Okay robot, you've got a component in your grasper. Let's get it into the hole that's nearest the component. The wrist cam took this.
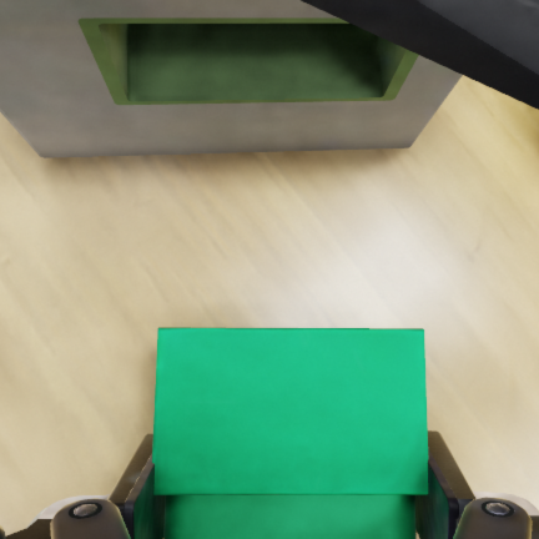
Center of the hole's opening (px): (261, 65)
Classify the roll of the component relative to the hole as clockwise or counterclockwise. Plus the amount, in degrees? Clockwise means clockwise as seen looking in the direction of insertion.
5° counterclockwise
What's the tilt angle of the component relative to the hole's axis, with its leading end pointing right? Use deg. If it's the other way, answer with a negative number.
4
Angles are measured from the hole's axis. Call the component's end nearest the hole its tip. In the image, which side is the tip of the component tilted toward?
Right
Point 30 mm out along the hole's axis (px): (269, 194)
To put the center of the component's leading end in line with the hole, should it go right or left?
Left
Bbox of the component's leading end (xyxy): [156, 327, 425, 335]
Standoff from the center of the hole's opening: 57.3 mm
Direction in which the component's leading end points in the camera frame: [0.00, -0.99, 0.17]
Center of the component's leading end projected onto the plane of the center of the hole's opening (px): (277, 126)
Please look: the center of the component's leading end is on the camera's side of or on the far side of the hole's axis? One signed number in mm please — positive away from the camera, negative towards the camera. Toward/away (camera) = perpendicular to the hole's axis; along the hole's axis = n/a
32.7
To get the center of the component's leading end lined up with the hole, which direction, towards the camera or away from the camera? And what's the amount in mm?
32.7 mm towards
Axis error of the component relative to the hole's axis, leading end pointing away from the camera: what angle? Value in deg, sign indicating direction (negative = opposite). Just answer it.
-1
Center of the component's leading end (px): (291, 331)
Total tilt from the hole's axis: 4°
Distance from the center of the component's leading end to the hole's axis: 32.9 mm
